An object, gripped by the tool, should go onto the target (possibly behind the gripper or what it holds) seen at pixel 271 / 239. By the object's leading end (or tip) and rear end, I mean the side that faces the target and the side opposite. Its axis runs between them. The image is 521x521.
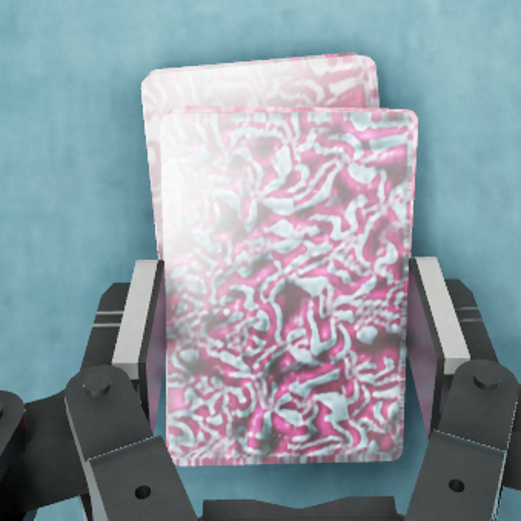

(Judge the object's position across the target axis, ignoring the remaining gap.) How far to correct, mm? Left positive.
5 mm
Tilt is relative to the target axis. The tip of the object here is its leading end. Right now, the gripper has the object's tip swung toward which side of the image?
Left
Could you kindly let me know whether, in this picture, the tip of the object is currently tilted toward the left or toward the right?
The tip is tilted toward the left.
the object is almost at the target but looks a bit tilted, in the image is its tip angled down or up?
its tip is angled up.
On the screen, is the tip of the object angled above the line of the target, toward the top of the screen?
Yes
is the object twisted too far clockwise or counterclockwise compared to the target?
clockwise
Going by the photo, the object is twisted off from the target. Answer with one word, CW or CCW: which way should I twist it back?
CCW
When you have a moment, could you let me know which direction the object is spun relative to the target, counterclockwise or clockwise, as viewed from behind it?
Clockwise
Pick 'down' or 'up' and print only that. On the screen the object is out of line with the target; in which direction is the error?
down
